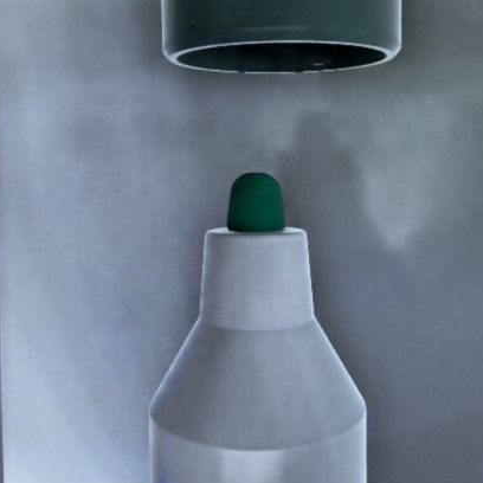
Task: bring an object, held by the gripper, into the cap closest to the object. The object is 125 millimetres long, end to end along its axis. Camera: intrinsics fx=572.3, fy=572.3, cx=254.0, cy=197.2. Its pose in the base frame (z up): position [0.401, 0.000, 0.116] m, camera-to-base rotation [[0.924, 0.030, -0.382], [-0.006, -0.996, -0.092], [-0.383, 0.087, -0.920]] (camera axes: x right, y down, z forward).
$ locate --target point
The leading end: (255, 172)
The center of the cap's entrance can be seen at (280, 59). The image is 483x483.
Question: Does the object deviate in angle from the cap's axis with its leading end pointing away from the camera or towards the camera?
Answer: away
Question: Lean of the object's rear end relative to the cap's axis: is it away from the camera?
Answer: no
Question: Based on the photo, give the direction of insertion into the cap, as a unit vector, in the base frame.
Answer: [0.00, 1.00, 0.01]
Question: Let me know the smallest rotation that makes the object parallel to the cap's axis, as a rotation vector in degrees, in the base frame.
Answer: [4, 0, -2]
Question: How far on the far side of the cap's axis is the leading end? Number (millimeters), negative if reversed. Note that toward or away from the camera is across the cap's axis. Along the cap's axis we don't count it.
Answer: -3.0
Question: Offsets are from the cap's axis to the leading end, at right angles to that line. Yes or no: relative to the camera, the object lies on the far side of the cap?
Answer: No
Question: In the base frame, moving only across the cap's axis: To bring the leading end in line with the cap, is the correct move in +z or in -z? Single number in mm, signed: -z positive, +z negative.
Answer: 3.4
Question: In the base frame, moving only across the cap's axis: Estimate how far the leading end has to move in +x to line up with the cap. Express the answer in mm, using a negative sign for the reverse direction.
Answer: 0.7
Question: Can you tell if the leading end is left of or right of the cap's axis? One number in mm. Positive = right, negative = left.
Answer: -1.9
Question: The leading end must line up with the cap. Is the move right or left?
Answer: right
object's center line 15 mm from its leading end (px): (257, 386)
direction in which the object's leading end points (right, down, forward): [-0.01, -1.00, -0.02]
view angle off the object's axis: 88.9 degrees
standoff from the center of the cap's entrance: 8.1 mm
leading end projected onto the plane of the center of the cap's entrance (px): (254, 54)
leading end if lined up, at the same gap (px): (281, 170)
